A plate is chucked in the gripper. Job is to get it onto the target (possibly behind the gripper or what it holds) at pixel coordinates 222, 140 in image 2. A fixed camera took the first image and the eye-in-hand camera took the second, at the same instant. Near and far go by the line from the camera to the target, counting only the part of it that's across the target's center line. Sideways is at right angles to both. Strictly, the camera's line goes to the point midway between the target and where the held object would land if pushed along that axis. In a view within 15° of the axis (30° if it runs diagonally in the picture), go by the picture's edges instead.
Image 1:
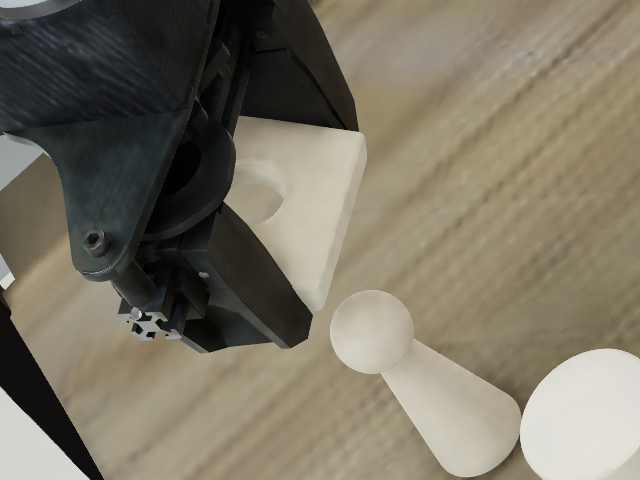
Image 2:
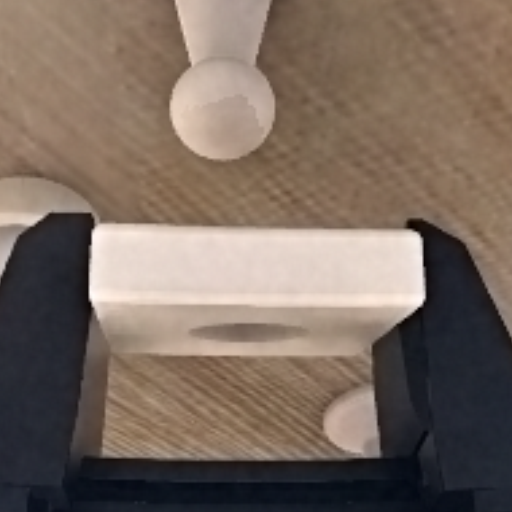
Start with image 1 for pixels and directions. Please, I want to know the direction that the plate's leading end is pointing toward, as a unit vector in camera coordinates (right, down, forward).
[0.08, 0.55, 0.83]
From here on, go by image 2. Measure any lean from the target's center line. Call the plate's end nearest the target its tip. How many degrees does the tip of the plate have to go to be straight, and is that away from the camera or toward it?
29°, away from the camera
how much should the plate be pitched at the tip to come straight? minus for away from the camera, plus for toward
-29°
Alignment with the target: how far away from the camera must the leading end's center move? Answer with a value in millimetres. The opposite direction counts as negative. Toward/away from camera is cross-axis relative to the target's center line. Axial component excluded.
4.8
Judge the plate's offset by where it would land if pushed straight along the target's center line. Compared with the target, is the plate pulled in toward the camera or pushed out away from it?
Pulled in
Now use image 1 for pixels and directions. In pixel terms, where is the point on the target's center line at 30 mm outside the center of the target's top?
[278, 243]
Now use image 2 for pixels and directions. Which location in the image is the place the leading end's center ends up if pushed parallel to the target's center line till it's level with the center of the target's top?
[242, 119]
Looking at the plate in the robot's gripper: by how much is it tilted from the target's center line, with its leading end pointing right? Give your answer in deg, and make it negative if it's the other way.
1
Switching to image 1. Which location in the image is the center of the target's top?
[350, 311]
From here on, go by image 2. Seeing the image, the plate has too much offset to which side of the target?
The right
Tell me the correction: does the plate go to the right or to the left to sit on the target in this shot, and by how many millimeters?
To the left, 3.8 millimeters
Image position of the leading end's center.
[246, 267]
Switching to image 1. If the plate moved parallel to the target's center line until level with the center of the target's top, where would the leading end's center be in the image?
[335, 301]
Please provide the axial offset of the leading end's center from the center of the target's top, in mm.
36.3 mm
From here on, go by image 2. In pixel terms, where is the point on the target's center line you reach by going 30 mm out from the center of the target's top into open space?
[222, 259]
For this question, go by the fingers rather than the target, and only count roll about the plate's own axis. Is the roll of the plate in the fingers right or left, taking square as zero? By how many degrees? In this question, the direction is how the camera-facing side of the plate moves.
Right, 3°
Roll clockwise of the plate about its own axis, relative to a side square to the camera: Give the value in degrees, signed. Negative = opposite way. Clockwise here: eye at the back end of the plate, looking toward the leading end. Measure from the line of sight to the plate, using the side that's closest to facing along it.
5
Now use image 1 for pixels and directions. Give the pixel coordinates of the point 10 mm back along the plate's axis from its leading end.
[244, 194]
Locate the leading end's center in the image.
[249, 219]
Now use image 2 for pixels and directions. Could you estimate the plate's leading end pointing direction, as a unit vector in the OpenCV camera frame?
[0.01, -0.91, 0.40]
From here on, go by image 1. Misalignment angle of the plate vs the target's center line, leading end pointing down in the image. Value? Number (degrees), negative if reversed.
19
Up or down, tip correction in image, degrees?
Up 19°
